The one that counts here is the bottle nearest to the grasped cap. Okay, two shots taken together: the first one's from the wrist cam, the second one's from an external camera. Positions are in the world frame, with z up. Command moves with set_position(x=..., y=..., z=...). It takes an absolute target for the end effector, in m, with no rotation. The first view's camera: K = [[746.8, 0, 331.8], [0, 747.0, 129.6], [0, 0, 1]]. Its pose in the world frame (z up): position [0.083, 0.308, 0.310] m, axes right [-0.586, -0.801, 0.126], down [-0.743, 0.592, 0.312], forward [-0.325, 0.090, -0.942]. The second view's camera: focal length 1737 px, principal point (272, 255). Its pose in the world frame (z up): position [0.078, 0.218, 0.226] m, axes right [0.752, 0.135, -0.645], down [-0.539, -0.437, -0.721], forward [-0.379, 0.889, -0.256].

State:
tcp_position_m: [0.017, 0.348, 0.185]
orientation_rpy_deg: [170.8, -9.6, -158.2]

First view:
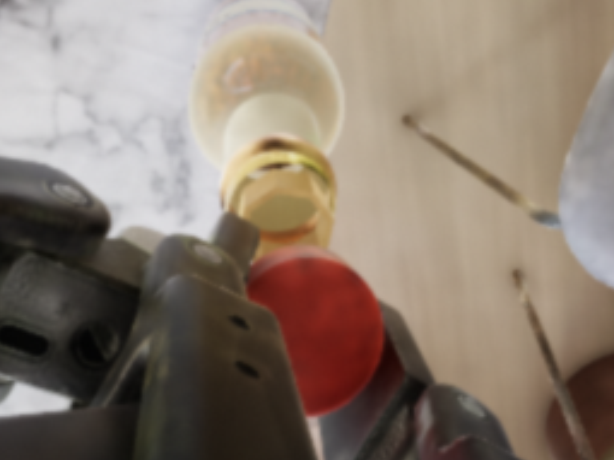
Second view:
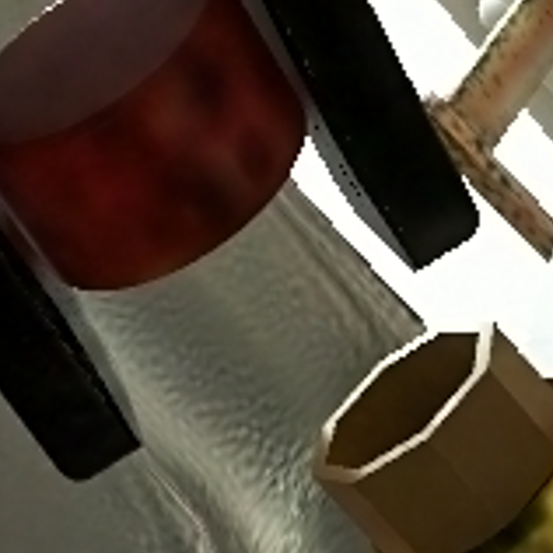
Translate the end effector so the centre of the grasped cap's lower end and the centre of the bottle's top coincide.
set_position(x=0.020, y=0.346, z=0.160)

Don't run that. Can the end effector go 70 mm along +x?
set_position(x=0.087, y=0.348, z=0.185)
